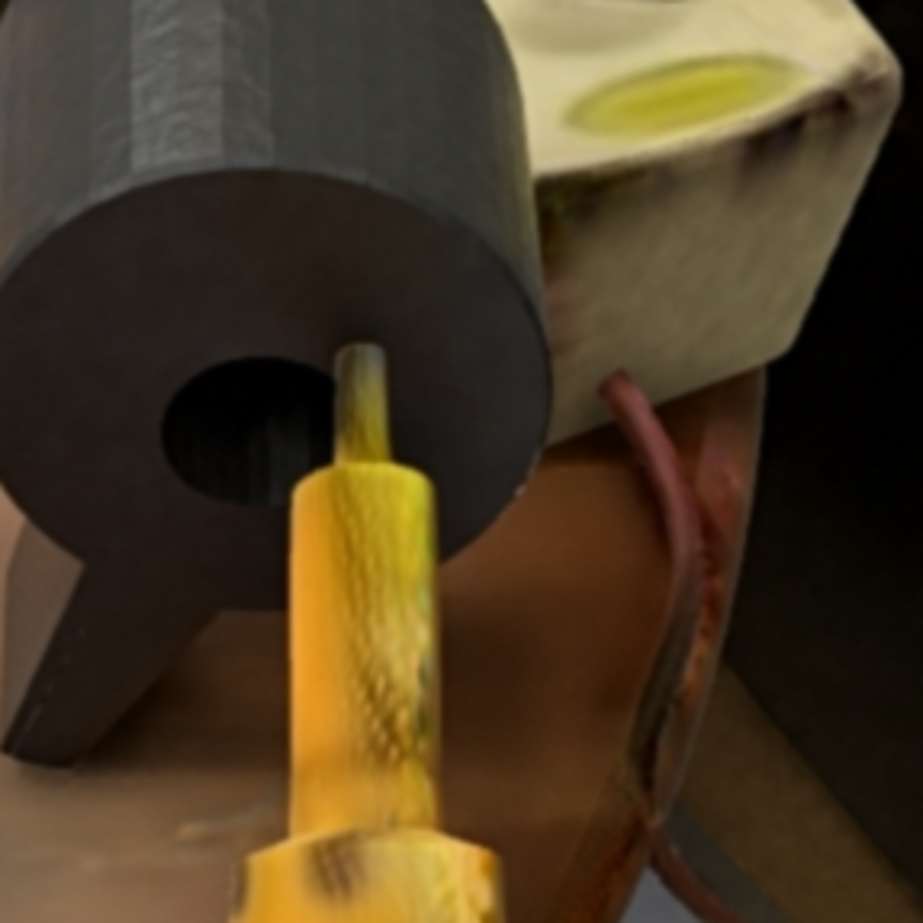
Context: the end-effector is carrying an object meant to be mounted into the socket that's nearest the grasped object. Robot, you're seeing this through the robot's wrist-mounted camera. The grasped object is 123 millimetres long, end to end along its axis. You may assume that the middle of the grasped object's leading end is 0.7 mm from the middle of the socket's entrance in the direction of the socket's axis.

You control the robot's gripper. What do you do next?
Swing the object's rear end 14° towards the camera, pivoting on its leading end. Move the object 8.3 mm left and 8.9 mm away from the camera. Then slide it straight in.
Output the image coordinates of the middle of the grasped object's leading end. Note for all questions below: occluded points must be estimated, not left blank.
x=361, y=359
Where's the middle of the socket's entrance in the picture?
x=263, y=440
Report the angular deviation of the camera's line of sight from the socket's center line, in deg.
48
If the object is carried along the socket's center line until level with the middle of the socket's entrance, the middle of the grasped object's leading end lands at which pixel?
x=361, y=352
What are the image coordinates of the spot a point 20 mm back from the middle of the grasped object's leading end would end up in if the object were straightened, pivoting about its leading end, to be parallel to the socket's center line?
x=373, y=577
